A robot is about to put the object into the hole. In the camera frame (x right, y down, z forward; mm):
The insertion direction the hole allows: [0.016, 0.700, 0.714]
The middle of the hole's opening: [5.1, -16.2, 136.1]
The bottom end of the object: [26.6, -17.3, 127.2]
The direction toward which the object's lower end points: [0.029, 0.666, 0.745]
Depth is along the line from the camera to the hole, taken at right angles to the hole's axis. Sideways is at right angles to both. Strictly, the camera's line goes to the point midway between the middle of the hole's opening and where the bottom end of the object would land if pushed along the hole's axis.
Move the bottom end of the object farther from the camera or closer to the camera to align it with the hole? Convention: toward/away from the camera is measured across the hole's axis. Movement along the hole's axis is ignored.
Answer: farther
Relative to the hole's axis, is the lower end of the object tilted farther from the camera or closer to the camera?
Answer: farther
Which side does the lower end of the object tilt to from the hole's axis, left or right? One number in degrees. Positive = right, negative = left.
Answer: 0
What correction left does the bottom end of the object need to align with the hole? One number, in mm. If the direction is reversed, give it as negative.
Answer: 22
